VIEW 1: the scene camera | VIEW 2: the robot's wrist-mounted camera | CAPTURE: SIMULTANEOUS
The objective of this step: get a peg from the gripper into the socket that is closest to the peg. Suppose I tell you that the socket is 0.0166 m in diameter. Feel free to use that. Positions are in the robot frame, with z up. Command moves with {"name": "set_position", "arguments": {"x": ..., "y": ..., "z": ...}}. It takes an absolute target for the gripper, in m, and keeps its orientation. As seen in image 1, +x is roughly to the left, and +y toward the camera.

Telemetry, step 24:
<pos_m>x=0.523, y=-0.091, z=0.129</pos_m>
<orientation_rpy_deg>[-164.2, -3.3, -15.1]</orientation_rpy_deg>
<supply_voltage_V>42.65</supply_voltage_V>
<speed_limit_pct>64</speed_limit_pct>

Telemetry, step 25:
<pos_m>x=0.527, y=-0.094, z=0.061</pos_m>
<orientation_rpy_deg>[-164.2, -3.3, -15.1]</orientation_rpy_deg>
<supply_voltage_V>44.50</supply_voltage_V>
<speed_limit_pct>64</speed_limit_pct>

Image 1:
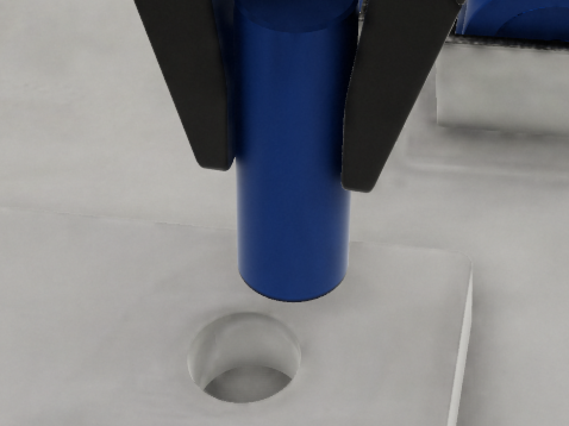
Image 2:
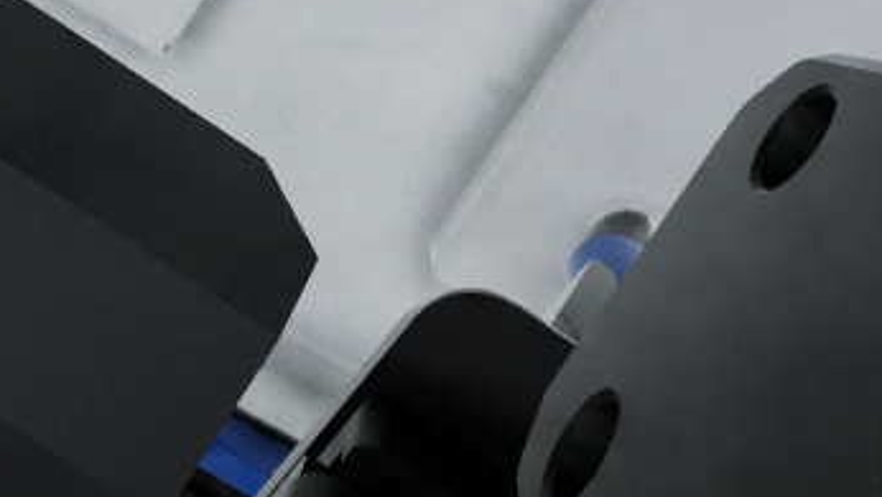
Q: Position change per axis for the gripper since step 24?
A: x=0.004, y=-0.003, z=-0.068
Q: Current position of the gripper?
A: x=0.527, y=-0.094, z=0.061
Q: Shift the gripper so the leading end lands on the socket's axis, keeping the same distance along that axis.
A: {"name": "set_position", "arguments": {"x": 0.536, "y": -0.095, "z": 0.061}}
